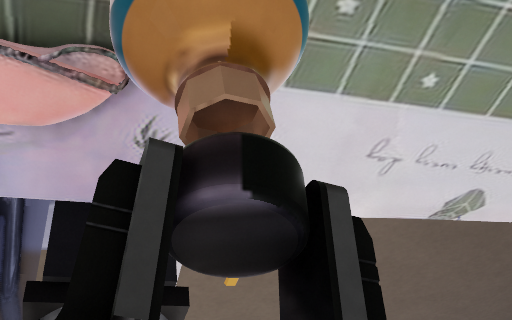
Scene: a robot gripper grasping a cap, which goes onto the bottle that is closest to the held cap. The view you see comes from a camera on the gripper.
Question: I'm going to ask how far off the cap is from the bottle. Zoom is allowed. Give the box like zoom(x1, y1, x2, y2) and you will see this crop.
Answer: zoom(100, 40, 370, 310)
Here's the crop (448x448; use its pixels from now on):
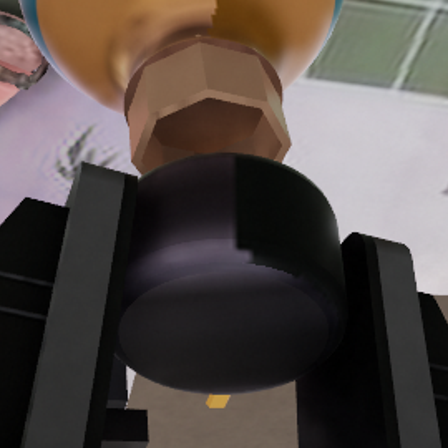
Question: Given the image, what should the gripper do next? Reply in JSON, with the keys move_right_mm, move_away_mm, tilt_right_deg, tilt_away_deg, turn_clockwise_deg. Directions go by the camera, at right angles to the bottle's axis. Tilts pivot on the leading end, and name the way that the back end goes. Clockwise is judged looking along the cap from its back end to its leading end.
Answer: {"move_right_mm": -0.2, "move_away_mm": 5.1, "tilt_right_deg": 6, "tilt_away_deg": 0, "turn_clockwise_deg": 0}
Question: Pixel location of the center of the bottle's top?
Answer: (211, 153)
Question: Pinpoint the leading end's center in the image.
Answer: (223, 226)
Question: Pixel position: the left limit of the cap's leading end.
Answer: (114, 234)
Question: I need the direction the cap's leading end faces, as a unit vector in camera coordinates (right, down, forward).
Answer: [-0.03, -0.72, 0.69]
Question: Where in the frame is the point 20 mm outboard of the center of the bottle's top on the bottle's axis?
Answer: (226, 251)
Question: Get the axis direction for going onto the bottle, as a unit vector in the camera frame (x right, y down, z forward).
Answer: [-0.14, -0.71, 0.69]
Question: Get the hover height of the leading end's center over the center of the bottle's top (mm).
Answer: 20.0
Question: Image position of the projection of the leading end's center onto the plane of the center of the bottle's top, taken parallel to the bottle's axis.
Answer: (208, 128)
